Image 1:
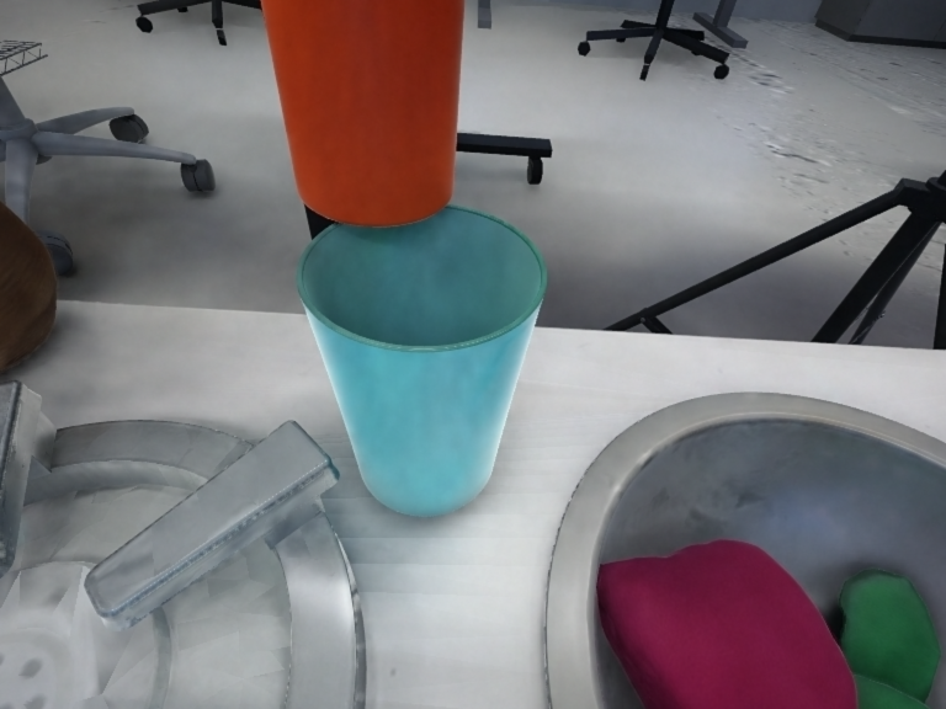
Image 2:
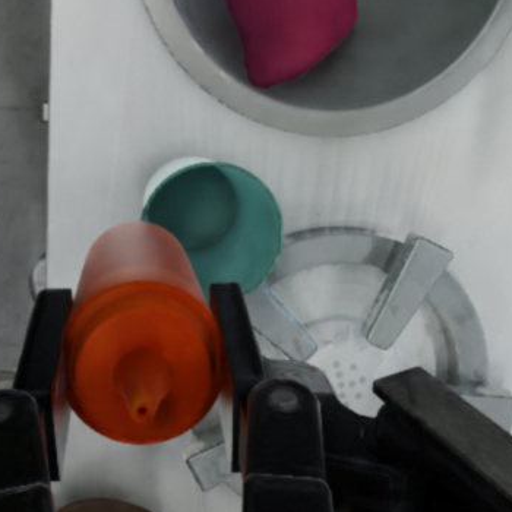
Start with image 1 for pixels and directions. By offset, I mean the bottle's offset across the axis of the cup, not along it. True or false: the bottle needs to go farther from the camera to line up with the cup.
False

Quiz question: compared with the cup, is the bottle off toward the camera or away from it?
Away from it

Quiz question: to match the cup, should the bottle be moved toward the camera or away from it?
Toward it

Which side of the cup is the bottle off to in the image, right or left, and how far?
Left, 9 mm
